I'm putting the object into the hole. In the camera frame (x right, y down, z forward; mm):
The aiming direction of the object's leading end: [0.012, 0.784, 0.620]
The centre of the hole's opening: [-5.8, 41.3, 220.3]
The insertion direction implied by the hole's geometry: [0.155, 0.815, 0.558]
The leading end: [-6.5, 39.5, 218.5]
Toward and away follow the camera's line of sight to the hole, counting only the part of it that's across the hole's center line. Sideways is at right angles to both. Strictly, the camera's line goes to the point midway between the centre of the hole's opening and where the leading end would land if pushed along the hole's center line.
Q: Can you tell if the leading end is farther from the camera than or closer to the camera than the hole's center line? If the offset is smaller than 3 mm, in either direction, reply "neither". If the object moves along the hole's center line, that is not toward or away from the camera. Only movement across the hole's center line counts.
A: neither

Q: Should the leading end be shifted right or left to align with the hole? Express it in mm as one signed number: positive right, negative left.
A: 0.4

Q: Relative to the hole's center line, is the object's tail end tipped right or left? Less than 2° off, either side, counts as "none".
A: Right

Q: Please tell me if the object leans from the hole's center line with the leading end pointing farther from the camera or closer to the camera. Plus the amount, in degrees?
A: 5° farther
